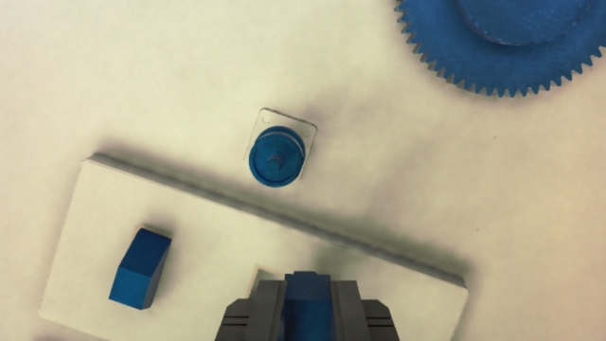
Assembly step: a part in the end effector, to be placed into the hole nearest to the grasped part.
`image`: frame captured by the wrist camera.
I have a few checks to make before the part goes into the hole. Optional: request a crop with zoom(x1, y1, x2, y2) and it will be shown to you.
zoom(200, 131, 410, 341)
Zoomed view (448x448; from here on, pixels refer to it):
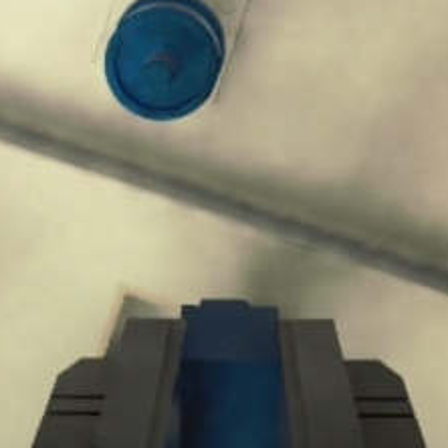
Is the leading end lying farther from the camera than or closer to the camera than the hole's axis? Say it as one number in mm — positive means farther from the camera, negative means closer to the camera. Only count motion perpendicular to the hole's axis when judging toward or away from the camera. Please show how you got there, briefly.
Leading end at [230, 359], hole at [142, 373]
Gap along the axis ≈ 6.5 mm
Pushed straight in, it lands at [231, 341]
Its miss has a component of 41.8 px closer to the camera
Scale that way ≈ 6.98 px/mm
Offset = 41.8 / 6.98 = 6.0 mm
So: -6.0
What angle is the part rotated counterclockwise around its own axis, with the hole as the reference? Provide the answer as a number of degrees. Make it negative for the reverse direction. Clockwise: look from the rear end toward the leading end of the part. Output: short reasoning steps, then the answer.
Across its leading end, its midline runs from [200, 359] to [261, 359]
Matched to the hole, that would run from [201, 350] to [259, 369]
So it's rolled about 19° counterclockwise
So: 19
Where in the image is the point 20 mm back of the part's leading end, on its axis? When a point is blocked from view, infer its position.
[230, 427]
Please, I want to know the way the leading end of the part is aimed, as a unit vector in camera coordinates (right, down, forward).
[0.01, -0.19, 0.98]
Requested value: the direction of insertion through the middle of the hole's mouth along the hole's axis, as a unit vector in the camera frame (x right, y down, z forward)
[0.02, -0.18, 0.98]
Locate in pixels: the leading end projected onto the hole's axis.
[138, 393]
